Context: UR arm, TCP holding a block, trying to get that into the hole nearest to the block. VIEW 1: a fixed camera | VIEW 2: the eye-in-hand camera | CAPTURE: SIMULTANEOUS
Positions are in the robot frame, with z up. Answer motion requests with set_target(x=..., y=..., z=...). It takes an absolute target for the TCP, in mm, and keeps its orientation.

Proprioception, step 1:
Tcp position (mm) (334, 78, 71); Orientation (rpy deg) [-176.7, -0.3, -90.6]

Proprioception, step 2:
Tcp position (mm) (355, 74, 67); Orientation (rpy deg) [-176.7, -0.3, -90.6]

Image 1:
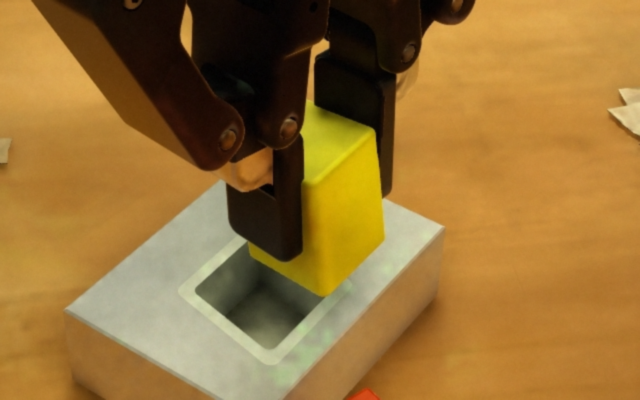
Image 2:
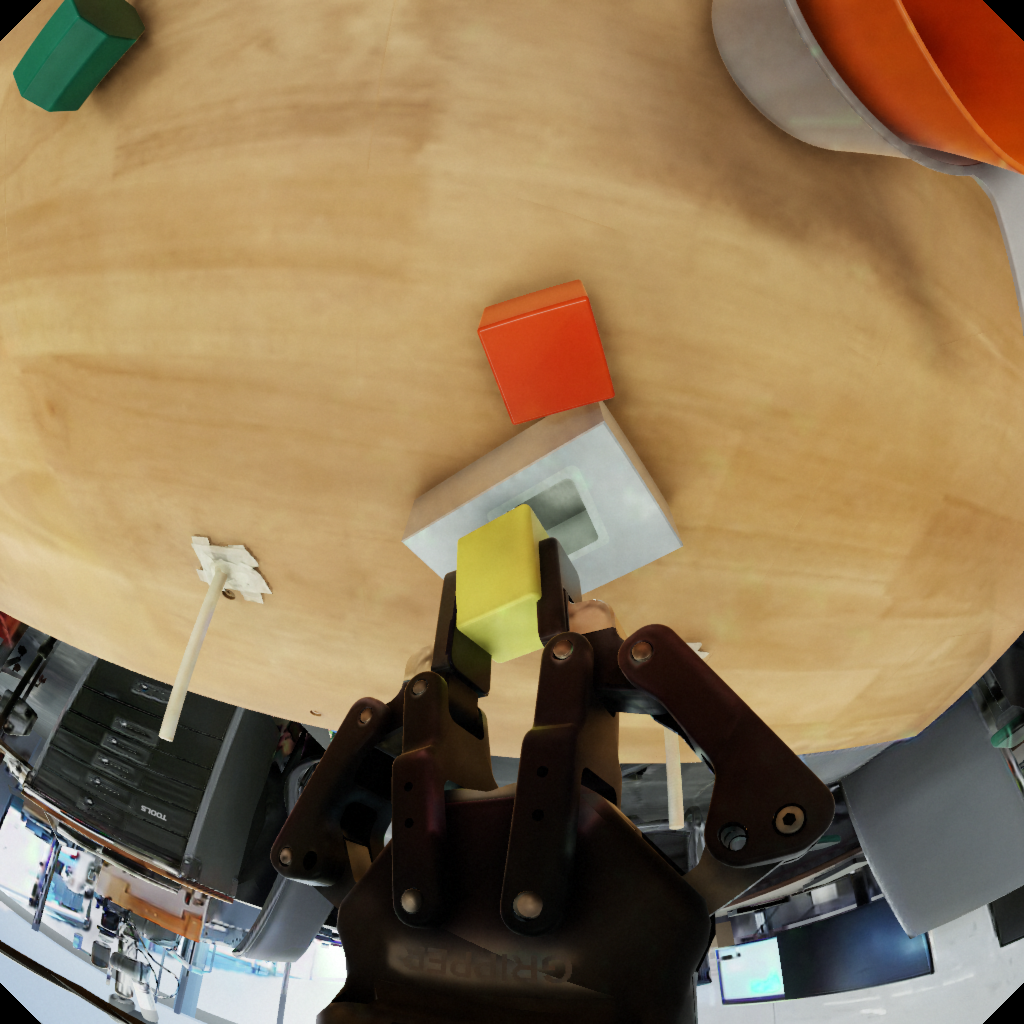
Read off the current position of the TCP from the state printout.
(355, 74, 67)
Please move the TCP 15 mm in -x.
set_target(x=340, y=74, z=67)
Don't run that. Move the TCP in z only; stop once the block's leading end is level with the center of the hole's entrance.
set_target(x=355, y=74, z=56)
